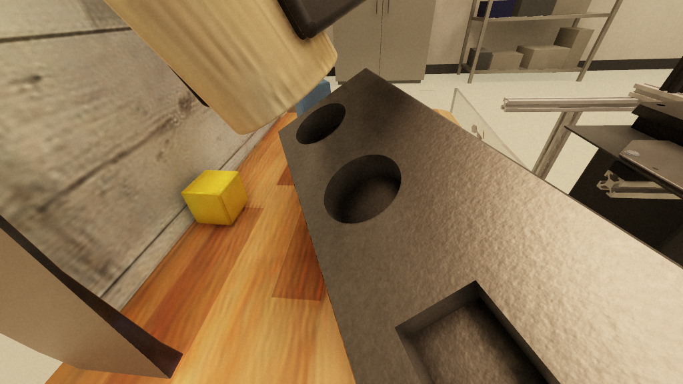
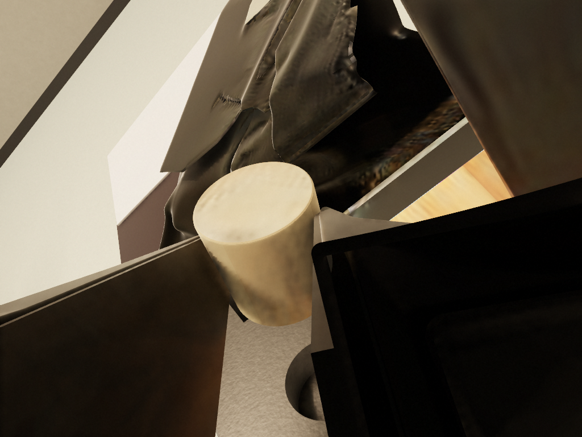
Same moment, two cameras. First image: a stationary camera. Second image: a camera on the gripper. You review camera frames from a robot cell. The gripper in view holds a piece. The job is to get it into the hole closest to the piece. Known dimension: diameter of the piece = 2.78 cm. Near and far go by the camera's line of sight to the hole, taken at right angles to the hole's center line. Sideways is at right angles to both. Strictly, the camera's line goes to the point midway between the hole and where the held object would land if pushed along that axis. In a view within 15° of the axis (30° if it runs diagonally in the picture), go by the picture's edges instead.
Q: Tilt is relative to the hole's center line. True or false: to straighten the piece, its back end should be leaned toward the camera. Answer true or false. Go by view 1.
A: true
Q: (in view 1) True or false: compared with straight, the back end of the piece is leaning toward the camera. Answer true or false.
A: false
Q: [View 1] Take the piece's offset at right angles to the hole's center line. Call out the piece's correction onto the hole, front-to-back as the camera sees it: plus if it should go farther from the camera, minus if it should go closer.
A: +2.5 mm
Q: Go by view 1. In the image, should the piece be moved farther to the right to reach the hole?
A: Yes
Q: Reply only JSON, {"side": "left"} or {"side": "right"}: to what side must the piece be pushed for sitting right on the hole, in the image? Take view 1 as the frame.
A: {"side": "right"}
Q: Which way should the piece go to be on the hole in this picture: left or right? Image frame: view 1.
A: right
